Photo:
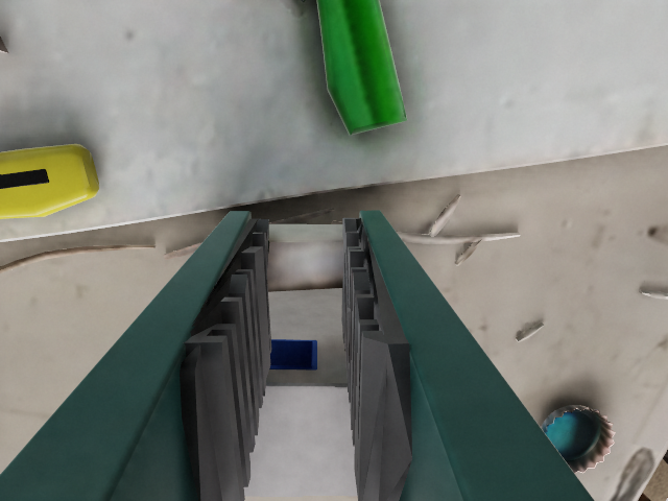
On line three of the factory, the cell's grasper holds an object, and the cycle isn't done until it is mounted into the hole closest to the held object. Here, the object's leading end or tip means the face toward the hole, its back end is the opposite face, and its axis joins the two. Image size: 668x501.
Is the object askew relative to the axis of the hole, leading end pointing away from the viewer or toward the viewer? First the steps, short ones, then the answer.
If it were straight, the object would be seen about 73° from end-on
It's seen about 65° from end-on
Its back end leans 73 - 65 = 8° toward the viewer, so its leading end points away from the viewer
Answer: away
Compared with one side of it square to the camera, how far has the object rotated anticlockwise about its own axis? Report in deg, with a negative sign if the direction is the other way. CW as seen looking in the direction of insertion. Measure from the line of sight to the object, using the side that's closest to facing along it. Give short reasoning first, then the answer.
Across its leading end, its midline runs from x=262, y=280 to x=351, y=276
Square to the camera, that would run from x=263, y=278 to x=352, y=279
So it's rolled about 7° anticlockwise
Answer: 7
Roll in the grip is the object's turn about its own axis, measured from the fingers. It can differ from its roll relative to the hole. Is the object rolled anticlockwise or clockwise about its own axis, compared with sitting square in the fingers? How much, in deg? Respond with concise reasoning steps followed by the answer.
Across its leading end, its midline runs from x=262, y=280 to x=351, y=276
Square in the fingers, that would run from x=263, y=278 to x=352, y=279
So it's rolled about 8° anticlockwise
Answer: anticlockwise, 8°
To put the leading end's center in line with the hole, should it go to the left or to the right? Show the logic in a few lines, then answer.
Leading end at x=307, y=278, hole at x=266, y=353
Gap along the axis ≈ 17.0 mm
Pushed straight in, it lands at x=306, y=355
Its miss has a component of 39.8 px to the right
Scale that way ≈ 4.69 px/mm
Offset = 39.8 / 4.69 = 8.5 mm
Answer: left
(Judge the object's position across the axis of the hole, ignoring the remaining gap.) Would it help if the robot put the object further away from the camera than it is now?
Yes
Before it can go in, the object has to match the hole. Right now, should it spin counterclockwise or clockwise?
clockwise
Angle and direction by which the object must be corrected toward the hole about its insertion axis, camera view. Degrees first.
8° clockwise
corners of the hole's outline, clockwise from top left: x=225, y=339, x=312, y=341, x=312, y=368, x=212, y=367
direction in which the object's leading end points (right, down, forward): [-0.03, 0.93, 0.36]
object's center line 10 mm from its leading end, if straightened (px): x=309, y=230
